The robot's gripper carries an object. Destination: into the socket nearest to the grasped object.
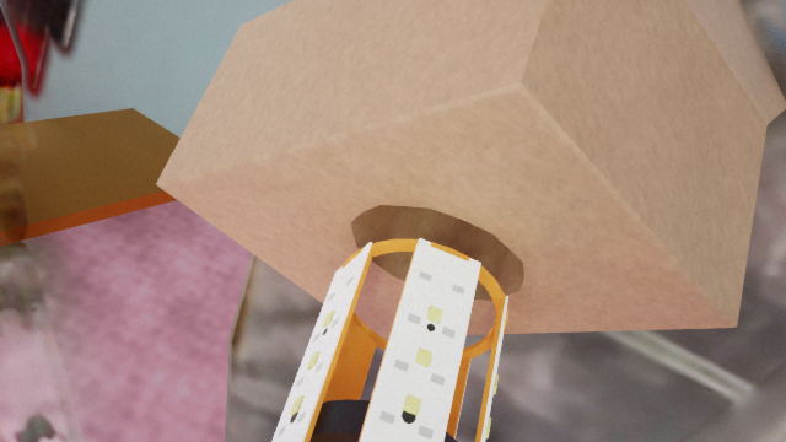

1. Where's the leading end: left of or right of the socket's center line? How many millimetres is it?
0.0 mm

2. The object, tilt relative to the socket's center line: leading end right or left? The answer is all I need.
left

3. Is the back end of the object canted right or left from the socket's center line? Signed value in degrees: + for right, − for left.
3

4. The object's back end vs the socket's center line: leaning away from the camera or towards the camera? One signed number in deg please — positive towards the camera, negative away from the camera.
18

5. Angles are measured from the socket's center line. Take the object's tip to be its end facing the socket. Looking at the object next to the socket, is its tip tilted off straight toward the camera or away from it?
Its tip is tilted off away from the camera.

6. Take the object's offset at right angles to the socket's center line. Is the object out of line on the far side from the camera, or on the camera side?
On the camera side, 1.7 mm.

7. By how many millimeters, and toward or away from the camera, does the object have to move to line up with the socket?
1.7 mm away from the camera.

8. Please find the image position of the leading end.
(420, 302)

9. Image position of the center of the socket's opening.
(436, 255)

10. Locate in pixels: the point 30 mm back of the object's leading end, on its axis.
(391, 413)

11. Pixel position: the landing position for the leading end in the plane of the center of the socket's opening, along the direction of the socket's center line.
(437, 252)
